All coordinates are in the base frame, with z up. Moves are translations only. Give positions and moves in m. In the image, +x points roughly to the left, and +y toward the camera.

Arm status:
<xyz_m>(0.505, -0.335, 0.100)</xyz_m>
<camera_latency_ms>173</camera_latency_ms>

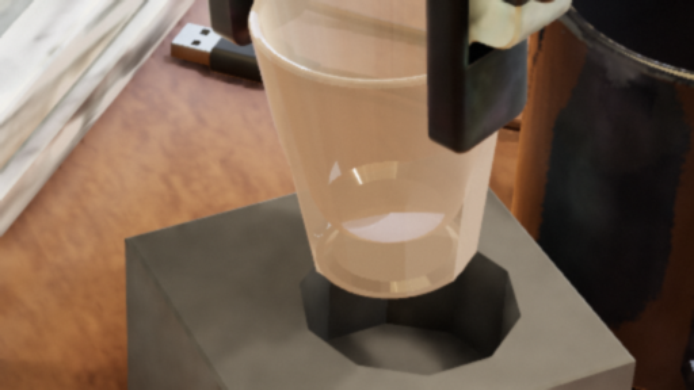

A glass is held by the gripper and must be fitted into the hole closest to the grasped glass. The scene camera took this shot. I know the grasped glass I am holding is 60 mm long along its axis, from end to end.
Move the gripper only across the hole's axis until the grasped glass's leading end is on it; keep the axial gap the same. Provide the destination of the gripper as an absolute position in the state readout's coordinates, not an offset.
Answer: (0.501, -0.330, 0.100)
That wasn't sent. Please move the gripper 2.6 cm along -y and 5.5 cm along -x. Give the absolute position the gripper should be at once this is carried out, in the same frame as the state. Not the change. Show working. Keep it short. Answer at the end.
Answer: Now at (0.505, -0.335, 0.100)
Move by (-0.055, -0.026, 0.000)
x: 0.505 - 0.055 = 0.450
y: -0.335 - 0.026 = -0.361
z: 0.100 + 0.000 = 0.100
Final answer: (0.450, -0.361, 0.100)
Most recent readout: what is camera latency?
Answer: 173 ms
